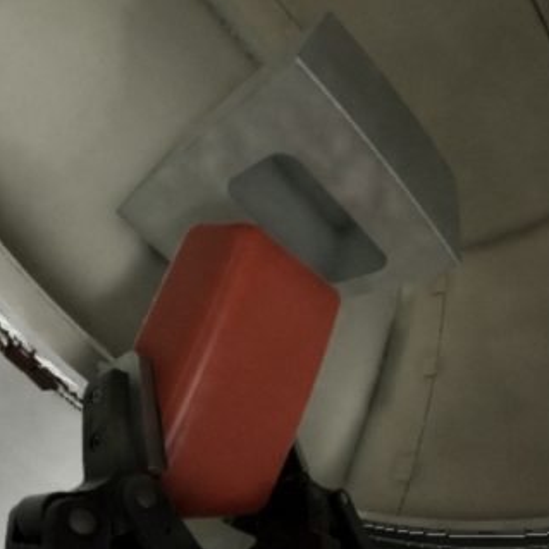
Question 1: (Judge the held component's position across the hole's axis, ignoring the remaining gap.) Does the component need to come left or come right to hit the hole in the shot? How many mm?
Right, 8 mm

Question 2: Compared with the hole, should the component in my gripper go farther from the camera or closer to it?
It should go closer to the camera.

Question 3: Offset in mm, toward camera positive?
-8 mm

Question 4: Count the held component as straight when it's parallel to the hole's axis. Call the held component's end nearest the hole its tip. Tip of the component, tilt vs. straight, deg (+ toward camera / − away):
18°
